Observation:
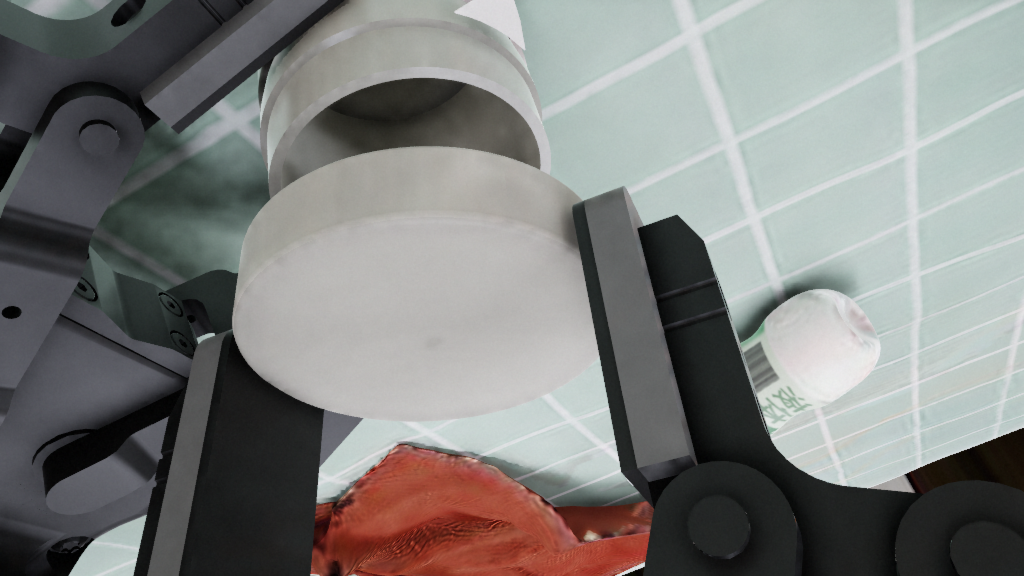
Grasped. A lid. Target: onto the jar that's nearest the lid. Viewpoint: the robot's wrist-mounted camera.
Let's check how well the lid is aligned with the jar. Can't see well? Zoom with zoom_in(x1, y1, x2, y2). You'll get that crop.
zoom_in(220, 0, 740, 520)
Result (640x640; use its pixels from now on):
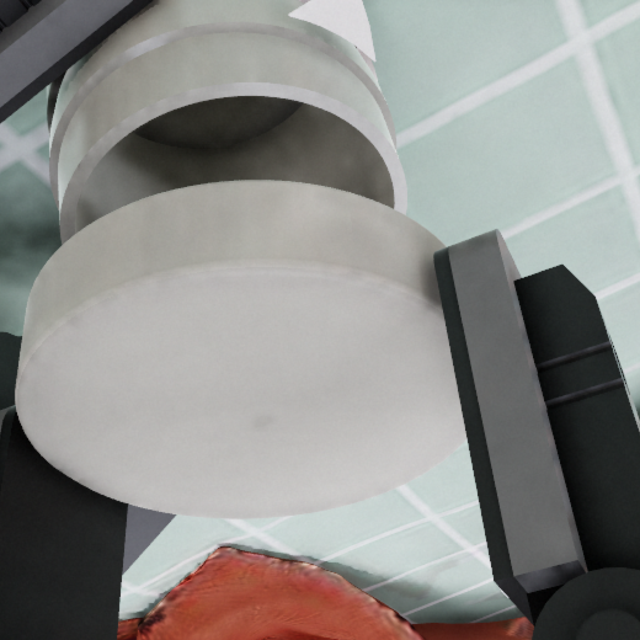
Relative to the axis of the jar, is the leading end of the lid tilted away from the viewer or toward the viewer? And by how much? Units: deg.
2 deg toward
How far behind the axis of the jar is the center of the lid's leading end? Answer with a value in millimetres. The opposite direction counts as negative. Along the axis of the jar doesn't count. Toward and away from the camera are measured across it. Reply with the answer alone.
+0.6
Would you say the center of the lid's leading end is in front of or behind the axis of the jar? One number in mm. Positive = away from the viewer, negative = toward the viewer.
+0.6
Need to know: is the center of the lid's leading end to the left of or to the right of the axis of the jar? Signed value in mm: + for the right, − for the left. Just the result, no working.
-0.6
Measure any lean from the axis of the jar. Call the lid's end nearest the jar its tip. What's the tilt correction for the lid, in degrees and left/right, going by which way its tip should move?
7° left
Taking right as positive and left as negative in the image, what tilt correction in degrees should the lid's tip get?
-7°
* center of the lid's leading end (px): [257, 339]
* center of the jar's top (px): [240, 229]
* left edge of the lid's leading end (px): [37, 359]
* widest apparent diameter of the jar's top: 349 px
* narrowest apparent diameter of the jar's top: 254 px
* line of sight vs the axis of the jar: 44 deg
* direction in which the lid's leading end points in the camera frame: [-0.10, -0.81, 0.58]
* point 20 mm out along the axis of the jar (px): [263, 345]
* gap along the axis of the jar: 18.5 mm
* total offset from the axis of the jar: 0.8 mm
